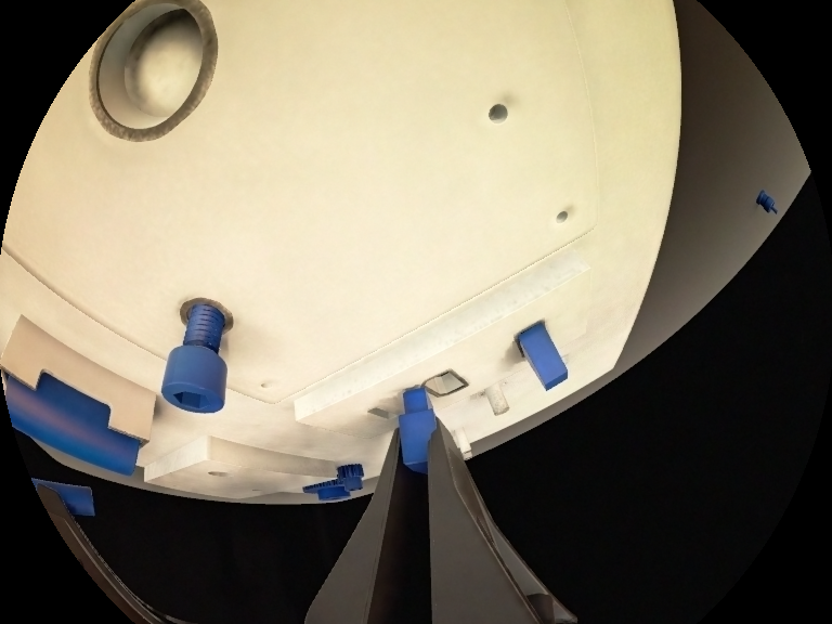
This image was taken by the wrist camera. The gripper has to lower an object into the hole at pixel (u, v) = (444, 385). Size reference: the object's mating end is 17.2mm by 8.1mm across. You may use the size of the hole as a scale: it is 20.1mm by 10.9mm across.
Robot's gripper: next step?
Swing the object's back end 7 degrees right and 6 degrees away from the camera, pivoting on its leading end. Twist it 16 degrees counterclockwise, as seen from its back end. Move the object 11 mm right and 2 mm away from the camera. Then guide it straight in.

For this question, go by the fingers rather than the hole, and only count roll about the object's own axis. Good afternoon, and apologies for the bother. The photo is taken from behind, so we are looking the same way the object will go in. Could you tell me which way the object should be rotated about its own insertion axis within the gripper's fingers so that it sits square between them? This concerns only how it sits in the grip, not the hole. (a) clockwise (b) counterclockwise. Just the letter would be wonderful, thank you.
b

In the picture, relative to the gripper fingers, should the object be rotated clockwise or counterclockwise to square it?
It should be rotated counterclockwise.

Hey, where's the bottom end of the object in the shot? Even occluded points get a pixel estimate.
(418, 399)

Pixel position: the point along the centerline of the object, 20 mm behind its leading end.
(426, 451)

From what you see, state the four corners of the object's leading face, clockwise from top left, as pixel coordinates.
(401, 391), (424, 387), (433, 406), (412, 410)

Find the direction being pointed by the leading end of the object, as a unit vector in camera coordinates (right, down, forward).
[-0.13, -0.72, 0.69]

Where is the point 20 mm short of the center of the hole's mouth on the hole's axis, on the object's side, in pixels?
(462, 434)

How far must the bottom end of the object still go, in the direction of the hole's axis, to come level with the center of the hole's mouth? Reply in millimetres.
3 mm

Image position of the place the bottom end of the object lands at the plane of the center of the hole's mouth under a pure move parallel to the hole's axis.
(416, 392)
